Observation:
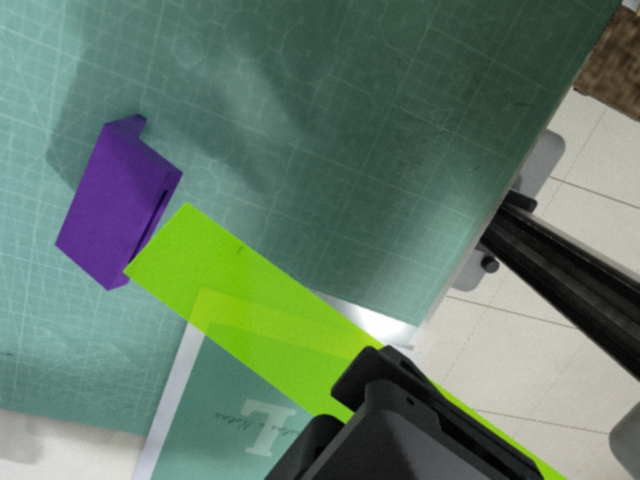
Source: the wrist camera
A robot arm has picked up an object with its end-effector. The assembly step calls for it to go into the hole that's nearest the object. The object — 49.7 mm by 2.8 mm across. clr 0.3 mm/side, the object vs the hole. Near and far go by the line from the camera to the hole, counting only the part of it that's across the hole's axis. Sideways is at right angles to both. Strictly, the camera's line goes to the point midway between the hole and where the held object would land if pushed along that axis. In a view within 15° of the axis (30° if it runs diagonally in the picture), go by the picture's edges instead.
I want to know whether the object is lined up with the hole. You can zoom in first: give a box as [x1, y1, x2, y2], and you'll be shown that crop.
[60, 150, 370, 460]
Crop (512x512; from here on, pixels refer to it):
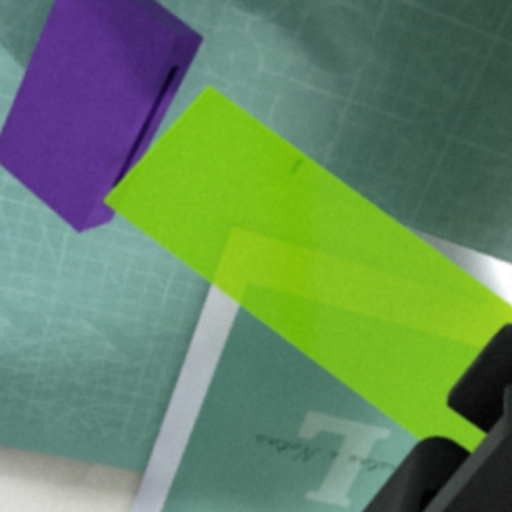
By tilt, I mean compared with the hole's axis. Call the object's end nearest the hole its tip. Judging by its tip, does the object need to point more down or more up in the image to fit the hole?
up
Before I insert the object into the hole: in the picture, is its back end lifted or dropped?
Lifted
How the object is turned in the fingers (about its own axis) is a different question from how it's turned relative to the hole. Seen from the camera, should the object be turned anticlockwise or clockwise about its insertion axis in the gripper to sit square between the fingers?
Anticlockwise
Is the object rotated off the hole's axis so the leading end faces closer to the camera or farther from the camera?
Closer
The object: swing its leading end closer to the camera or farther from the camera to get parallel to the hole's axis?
Farther
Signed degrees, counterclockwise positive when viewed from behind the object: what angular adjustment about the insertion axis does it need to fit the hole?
+34
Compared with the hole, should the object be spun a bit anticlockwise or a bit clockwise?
anticlockwise
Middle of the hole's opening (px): [144, 128]
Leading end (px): [158, 141]
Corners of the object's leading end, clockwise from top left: [207, 85], [209, 88], [106, 201], [103, 199]
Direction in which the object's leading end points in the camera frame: [-0.81, -0.58, 0.06]
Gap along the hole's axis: 6.7 mm
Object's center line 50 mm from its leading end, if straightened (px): [273, 235]
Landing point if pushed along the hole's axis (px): [144, 129]
